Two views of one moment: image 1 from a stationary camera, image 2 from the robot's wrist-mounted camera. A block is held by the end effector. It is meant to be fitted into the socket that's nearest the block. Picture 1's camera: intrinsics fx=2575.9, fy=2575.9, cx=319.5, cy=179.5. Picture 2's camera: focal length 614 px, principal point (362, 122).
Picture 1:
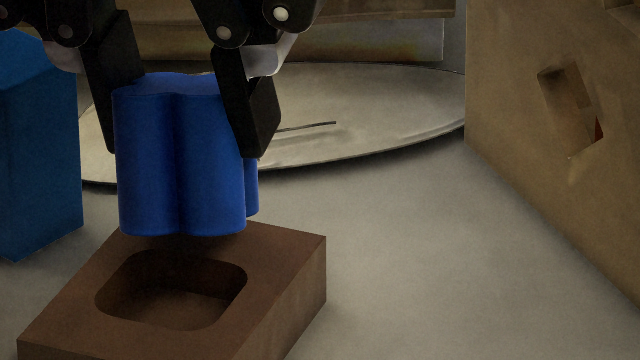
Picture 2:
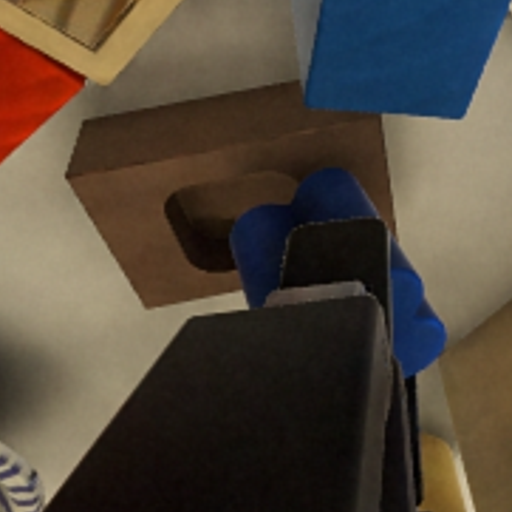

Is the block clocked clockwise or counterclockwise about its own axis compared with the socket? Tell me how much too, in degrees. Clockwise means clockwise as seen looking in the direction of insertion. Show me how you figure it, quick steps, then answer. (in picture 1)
Across its leading end, its midline runs from (128, 221) to (252, 220)
Matched to the socket, that would run from (133, 218) to (248, 224)
So it's rolled about 12° counterclockwise
Final answer: 12° counterclockwise
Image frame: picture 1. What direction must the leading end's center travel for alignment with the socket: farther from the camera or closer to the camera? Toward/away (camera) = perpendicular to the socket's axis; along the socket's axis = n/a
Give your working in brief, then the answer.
Picture 1: leading end at (190, 221), socket at (171, 288)
Picture 2: leading end at (309, 237), socket at (242, 225)
Let g be the gap along the axis, d the offset away from picture 1's camera, and s the offset to the right in picture 1
s ≈ 6.1 mm
In picture 1 it looks 19.0 mm out along the axis: 0.84 g + 0.54 d = 19.0
In picture 2 it looks 3.7 mm out along the axis: 0.74 g - 0.43 d + 0.51 s = 3.7
Solving: g = 11.2 mm, d = 17.8 mm
Final answer: Closer
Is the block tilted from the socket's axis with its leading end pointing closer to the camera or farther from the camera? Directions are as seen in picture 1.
Closer
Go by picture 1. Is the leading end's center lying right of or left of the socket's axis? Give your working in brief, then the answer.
Leading end at (190, 221), socket at (171, 288)
Gap along the axis ≈ 11.2 mm
Pushed straight in, it lands at (191, 254)
Its miss has a component of 21.5 px right
Scale that way ≈ 3.52 px/mm
Offset = 21.5 / 3.52 = 6.1 mm
Final answer: Right
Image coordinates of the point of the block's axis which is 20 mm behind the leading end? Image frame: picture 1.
(186, 152)
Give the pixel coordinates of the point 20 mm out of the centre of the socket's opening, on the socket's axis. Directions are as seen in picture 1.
(169, 228)
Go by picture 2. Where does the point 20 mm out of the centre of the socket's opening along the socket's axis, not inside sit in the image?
(241, 284)
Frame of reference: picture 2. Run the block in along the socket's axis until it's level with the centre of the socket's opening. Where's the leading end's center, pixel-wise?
(306, 207)
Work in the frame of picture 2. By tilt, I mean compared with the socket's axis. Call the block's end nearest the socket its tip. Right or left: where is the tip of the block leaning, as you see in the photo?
left
